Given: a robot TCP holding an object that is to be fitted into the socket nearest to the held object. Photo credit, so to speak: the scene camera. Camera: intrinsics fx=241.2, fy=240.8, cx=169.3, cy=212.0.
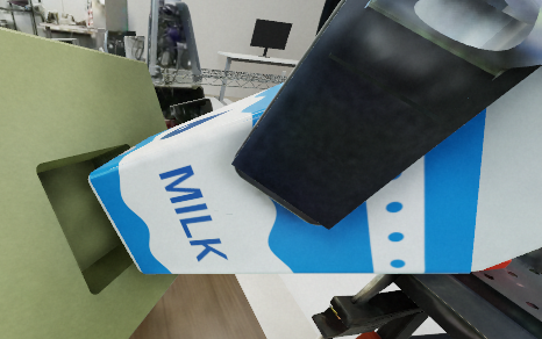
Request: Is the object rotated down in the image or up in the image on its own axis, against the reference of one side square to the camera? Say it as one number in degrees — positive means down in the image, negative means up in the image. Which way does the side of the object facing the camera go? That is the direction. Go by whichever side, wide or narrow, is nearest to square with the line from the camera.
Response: 22
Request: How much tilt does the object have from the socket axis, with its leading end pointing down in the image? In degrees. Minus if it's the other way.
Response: 0
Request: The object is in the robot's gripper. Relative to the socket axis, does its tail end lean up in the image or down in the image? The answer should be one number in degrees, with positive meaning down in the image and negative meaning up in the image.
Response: 0
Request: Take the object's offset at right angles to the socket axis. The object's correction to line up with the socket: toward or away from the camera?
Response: Toward
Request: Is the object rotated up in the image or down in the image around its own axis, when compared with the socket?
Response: Down
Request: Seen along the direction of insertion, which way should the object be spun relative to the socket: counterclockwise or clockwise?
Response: It should be spun clockwise.
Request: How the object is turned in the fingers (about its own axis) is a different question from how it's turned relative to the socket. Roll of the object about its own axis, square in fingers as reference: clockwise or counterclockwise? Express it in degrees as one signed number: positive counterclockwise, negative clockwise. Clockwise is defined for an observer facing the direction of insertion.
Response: 4
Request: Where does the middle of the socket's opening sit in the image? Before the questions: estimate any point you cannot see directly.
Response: [113, 209]
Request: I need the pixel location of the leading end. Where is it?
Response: [141, 202]
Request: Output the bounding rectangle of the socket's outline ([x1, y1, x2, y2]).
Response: [31, 143, 163, 298]
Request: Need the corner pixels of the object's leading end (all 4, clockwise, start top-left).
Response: [81, 177], [144, 140], [178, 217], [138, 274]
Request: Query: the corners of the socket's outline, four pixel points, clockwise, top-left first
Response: [31, 164], [129, 143], [163, 236], [93, 298]
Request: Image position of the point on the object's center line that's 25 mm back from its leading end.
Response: [200, 189]
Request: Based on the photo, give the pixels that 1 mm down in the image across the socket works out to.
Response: 3.0
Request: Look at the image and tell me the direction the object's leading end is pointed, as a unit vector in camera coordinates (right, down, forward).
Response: [-0.83, 0.14, 0.54]
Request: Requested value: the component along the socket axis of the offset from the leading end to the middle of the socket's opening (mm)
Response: 1.7
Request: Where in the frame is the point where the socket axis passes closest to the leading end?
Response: [117, 208]
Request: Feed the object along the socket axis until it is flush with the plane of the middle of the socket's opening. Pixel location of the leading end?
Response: [138, 203]
